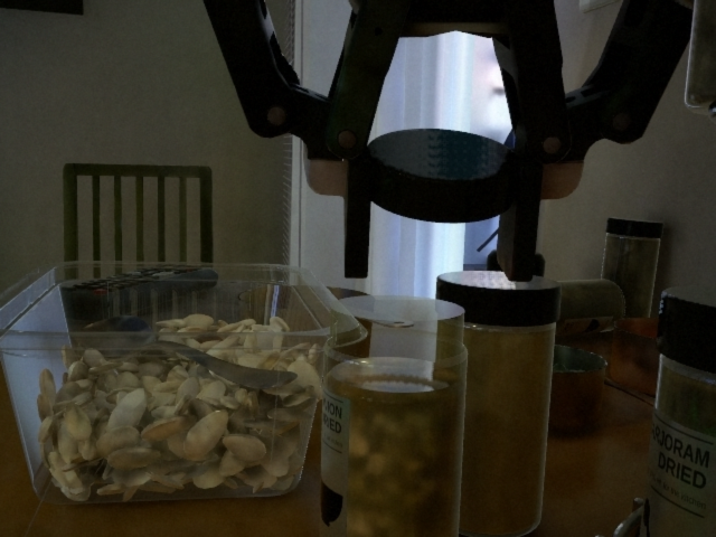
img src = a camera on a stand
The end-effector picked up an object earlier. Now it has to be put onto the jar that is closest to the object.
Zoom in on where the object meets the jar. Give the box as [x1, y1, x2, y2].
[260, 40, 650, 430]
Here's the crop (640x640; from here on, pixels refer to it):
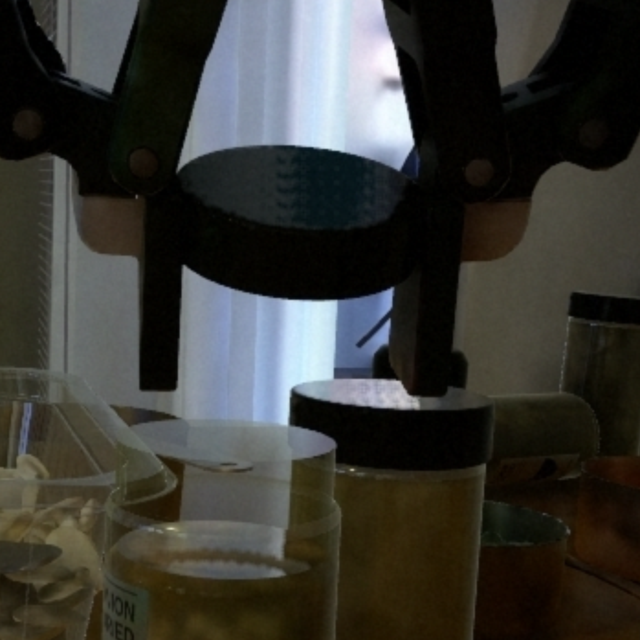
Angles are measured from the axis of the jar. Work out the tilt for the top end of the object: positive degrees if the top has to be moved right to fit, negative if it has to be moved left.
-2.2°
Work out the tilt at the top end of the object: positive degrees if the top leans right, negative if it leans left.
+2.2°
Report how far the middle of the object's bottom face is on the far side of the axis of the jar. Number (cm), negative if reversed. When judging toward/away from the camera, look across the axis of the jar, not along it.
+0.99
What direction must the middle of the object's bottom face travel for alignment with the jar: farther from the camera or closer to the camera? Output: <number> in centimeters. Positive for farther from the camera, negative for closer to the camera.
-0.99
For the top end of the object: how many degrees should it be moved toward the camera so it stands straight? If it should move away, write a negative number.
-20.4°
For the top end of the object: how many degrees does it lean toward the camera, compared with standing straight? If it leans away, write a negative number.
+20.4°
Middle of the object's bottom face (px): (292, 249)
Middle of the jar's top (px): (225, 437)
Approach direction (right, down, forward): [-0.04, 0.99, 0.14]
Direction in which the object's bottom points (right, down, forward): [-0.05, 0.88, 0.48]
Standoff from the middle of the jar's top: 3.35 cm
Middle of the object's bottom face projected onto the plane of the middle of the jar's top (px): (283, 430)
